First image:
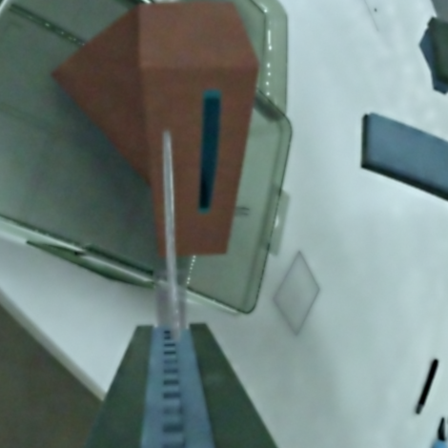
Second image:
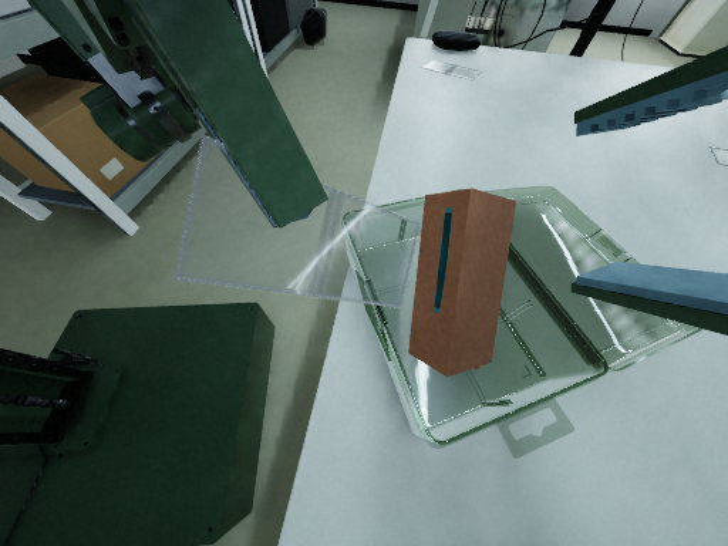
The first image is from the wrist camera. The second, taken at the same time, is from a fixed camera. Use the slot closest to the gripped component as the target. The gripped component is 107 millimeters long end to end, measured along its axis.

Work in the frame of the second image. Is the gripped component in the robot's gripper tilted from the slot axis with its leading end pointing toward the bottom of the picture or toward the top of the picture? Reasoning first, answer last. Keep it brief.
Leading end at (410, 265)
50 mm back along its center line: (334, 245)
If it were straight, that would be at (331, 264)
The difference has a component of 18.7 px toward the top of the picture
At about 2.14 px/mm, that's 18.7 / 2.14 = 8.7 mm
Its rear end leans asin(8.7 / 50) = 10° that way, so its leading end points toward the bottom of the picture
Answer: Down
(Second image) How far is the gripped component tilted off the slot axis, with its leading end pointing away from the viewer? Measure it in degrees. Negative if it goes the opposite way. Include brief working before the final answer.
Leading end at (410, 265)
50 mm back along its center line: (334, 245)
If it were straight, that would be at (331, 264)
The difference has a component of 0.9 px toward the viewer
At about 0.94 px/mm, that's 0.9 / 0.94 = 1.0 mm
Its rear end leans asin(1.0 / 50) = 1° that way, so its leading end points away from the viewer
Answer: 1
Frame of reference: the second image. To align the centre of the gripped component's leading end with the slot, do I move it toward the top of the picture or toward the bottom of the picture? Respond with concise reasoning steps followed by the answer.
Leading end at (410, 265), slot at (443, 261)
Gap along the axis ≈ 11.6 mm
Pushed straight in, it lands at (424, 266)
Its miss has a component of 4.7 px toward the bottom of the picture
Scale that way ≈ 1.72 px/mm
Offset = 4.7 / 1.72 = 2.7 mm
Answer: Up
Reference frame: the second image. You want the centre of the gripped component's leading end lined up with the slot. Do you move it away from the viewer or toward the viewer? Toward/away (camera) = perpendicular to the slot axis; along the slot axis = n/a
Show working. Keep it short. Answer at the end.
The second image: leading end at (410, 265), slot at (443, 261)
The first image: leading end at (169, 196), slot at (208, 160)
Let g be the gap along the axis, d the offset away from the second image's camera, and s the offset downward in the second image
s ≈ 2.7 mm
In the second image it looks 18.1 mm out along the axis: 0.64 g + 0.77 d - 0.01 s = 18.1
In the first image it looks -14.0 mm across the axis (right is positive): -1.0 d - 0.05 s = -14.0
Solving: g = 11.6 mm, d = 13.9 mm
Answer: Toward
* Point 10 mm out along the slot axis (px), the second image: (430, 261)
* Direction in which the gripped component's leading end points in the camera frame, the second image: [0.81, 0.17, 0.56]
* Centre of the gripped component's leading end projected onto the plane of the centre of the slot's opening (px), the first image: (168, 170)
